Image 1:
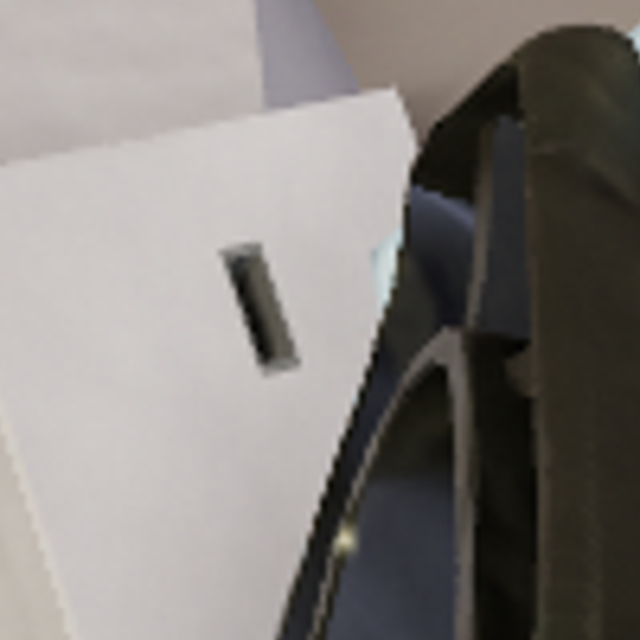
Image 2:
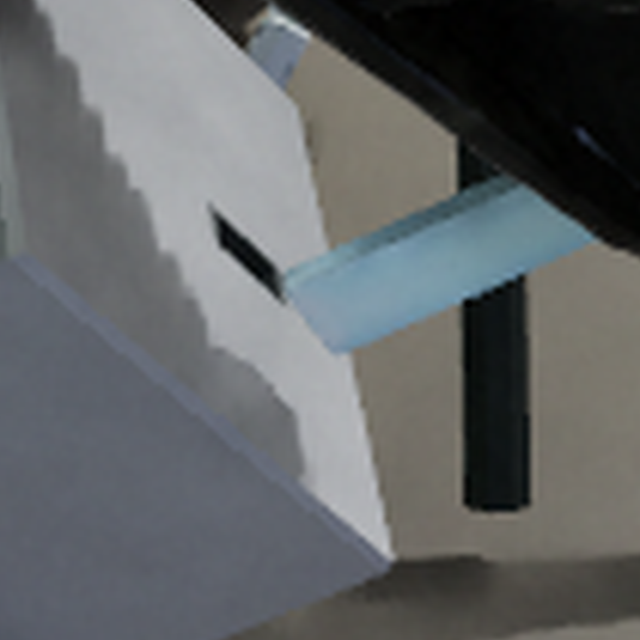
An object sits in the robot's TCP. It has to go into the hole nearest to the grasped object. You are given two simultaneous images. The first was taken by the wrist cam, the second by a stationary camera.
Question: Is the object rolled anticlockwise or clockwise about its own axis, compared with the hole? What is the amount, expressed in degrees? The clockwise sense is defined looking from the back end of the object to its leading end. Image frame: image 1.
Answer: clockwise, 11 deg

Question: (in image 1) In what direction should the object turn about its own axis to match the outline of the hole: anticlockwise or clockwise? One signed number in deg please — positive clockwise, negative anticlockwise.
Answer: -11

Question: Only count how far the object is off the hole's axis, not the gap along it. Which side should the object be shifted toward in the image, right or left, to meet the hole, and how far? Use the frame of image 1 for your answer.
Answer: Left, 5.5 mm

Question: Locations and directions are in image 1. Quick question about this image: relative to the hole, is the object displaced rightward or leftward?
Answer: It's displaced rightward.

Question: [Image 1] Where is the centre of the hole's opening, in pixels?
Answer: [260, 308]

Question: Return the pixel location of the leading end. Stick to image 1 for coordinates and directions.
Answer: [387, 298]

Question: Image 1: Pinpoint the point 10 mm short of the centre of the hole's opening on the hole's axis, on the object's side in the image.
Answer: [338, 236]

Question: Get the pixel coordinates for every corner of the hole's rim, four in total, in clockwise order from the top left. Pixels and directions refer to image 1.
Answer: [225, 259], [259, 252], [295, 356], [261, 364]

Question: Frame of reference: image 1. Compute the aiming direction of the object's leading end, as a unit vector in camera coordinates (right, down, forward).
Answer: [-0.40, 0.33, 0.85]

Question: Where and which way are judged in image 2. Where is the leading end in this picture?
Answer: [305, 316]

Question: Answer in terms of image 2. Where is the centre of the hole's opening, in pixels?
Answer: [248, 256]

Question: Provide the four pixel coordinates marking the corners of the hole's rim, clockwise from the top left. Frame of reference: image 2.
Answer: [214, 210], [274, 266], [281, 300], [221, 245]

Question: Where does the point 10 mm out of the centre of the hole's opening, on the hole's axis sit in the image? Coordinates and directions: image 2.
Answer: [454, 164]

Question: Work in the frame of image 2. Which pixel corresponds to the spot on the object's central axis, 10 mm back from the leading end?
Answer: [519, 222]

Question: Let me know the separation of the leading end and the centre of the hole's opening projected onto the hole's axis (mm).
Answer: 2.7 mm

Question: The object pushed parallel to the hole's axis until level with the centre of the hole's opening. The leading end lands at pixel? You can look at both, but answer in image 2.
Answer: [249, 340]

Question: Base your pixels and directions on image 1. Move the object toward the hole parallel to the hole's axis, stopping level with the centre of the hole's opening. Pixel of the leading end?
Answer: [366, 316]

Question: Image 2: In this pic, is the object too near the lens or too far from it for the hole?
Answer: Too near

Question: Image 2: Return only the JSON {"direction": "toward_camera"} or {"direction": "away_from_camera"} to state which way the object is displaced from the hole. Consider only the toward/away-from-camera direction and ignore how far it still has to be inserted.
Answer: {"direction": "toward_camera"}
